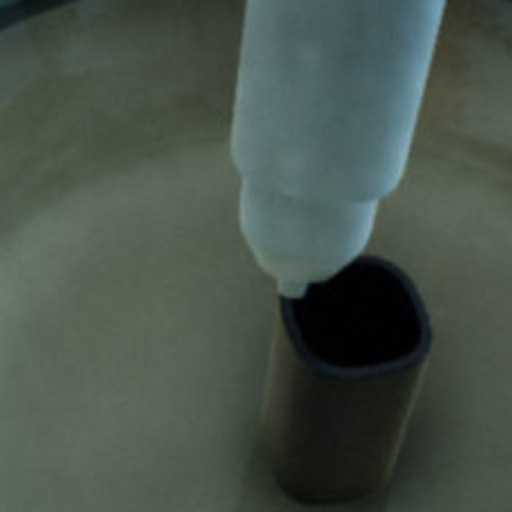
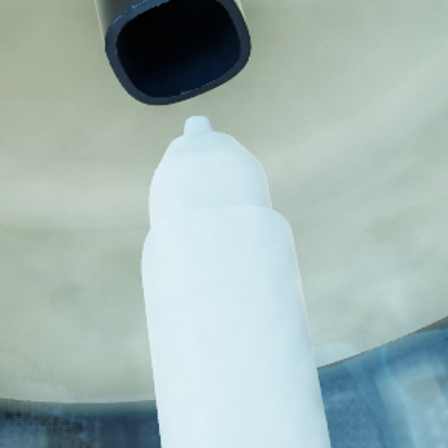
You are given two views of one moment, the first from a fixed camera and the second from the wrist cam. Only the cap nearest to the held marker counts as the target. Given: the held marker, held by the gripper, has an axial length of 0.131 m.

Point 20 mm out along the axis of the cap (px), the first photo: x=377, y=213
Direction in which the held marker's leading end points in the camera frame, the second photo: [-0.03, -0.78, 0.62]
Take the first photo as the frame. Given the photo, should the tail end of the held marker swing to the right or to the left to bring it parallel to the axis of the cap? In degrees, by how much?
Left, 0.8 deg
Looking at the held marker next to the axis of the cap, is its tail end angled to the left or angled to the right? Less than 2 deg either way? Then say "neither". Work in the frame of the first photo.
neither
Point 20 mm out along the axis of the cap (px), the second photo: x=207, y=153
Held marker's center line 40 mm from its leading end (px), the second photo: x=230, y=351
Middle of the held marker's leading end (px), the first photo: x=291, y=291
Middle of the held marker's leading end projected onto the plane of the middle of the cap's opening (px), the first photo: x=287, y=315
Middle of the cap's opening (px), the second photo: x=178, y=47
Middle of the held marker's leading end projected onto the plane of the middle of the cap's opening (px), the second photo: x=189, y=95
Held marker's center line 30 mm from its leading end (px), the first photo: x=323, y=105
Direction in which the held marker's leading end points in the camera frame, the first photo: [0.00, 0.72, 0.70]
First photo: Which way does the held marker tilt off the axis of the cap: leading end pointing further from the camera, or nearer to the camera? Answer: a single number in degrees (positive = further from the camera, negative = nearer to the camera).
-4.8
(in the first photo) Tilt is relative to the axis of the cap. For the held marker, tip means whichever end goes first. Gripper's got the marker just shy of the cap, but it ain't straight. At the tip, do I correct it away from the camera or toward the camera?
Away
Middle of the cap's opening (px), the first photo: x=355, y=314
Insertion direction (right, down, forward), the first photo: [0.03, 0.66, 0.75]
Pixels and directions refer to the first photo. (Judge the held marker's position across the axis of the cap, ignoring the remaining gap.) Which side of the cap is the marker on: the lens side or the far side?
the lens side
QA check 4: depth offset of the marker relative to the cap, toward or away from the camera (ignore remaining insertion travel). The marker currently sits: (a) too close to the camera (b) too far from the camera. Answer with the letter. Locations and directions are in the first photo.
a
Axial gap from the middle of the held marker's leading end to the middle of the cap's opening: 0.0053 m
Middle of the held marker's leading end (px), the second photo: x=196, y=121
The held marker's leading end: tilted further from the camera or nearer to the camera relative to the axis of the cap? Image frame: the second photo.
Further
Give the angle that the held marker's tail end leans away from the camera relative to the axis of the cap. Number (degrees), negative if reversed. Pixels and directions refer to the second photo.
-2.2
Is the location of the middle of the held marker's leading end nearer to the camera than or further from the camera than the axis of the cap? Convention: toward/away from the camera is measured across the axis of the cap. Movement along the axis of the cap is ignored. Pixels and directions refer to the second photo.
Further
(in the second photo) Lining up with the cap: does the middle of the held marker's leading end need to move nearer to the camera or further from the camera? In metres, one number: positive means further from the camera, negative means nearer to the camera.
-0.0083
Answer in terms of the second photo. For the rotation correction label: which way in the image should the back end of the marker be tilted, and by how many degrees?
Right, 4.3°
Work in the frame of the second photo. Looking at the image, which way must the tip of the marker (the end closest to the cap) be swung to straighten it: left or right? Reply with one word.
left
